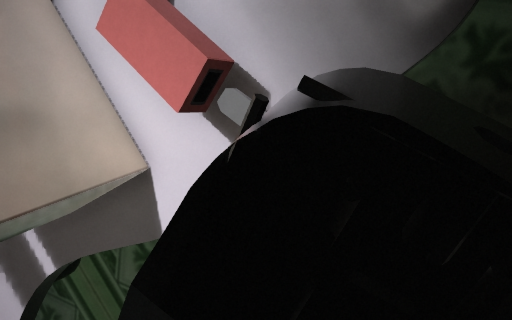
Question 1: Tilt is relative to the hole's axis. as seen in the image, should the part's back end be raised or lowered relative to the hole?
it should be lowered.
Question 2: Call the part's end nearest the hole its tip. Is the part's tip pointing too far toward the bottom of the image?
Yes
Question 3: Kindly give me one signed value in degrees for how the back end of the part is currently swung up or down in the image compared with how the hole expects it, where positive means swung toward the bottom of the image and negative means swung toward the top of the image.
-6°
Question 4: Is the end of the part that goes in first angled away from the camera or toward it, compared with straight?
toward
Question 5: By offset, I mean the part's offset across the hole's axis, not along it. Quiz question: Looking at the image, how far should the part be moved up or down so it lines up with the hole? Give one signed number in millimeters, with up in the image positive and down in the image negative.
-2 mm
